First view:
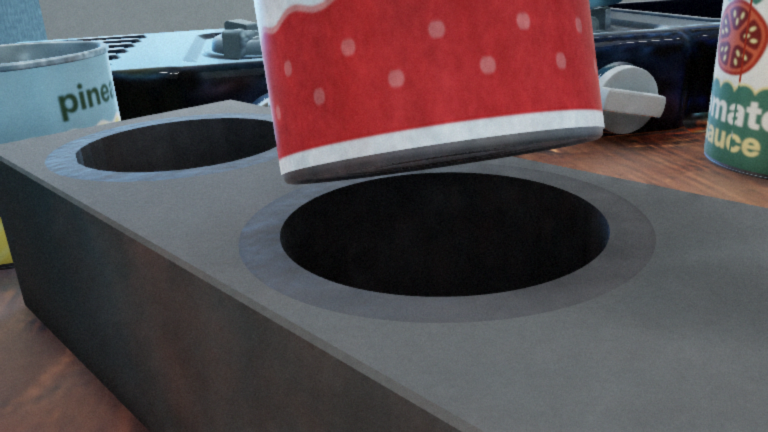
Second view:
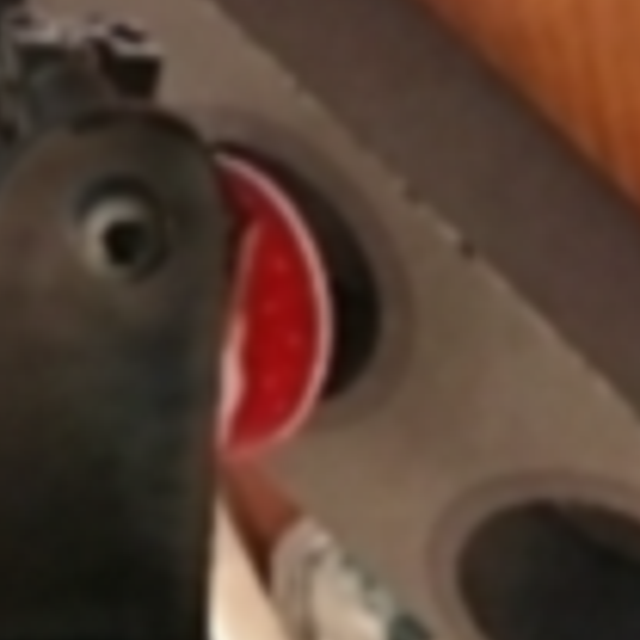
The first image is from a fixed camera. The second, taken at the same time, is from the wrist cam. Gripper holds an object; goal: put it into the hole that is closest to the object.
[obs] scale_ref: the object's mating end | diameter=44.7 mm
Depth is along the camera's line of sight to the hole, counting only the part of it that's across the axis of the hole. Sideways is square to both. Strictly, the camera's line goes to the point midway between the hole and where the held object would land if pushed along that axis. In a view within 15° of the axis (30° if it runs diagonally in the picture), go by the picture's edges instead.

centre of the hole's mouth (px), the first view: (441,220)
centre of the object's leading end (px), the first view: (440,163)
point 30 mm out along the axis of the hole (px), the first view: (437,1)
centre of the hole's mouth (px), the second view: (245,278)
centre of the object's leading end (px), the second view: (213,303)
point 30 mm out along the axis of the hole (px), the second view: (123,385)
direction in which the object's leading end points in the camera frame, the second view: [0.65, -0.07, 0.75]
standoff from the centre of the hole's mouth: 8.4 mm
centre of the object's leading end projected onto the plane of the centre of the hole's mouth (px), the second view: (245,276)
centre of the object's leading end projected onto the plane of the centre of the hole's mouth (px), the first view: (441,219)
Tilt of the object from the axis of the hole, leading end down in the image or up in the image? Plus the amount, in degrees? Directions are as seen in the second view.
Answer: down, 18.5 degrees
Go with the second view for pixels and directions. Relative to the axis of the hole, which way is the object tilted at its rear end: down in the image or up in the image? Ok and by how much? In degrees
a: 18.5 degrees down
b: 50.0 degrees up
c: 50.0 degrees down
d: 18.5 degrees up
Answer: d
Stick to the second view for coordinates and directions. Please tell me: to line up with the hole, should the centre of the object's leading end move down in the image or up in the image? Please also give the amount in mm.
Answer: down, 0.3 mm
